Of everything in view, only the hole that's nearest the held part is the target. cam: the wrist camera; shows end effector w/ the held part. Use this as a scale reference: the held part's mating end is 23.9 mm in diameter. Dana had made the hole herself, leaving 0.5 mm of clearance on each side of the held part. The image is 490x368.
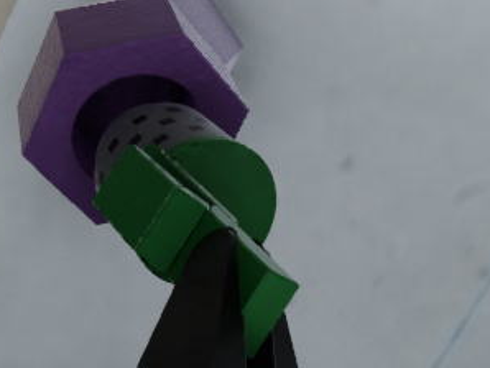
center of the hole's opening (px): (138, 134)
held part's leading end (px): (147, 155)
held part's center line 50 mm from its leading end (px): (271, 279)
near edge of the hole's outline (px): (120, 77)
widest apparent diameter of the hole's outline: 135 px
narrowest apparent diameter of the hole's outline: 113 px
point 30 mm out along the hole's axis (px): (168, 228)
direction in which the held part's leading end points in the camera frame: [-0.40, -0.25, 0.88]
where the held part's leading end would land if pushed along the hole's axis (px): (143, 142)
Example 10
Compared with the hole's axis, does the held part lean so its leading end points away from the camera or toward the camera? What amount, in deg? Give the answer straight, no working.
away, 7 deg
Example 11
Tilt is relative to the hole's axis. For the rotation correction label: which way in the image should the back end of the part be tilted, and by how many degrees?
Left, 13°
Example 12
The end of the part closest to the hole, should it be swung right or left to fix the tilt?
It should be swung right.
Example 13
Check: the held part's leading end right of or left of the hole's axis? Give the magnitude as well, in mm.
right, 0.4 mm
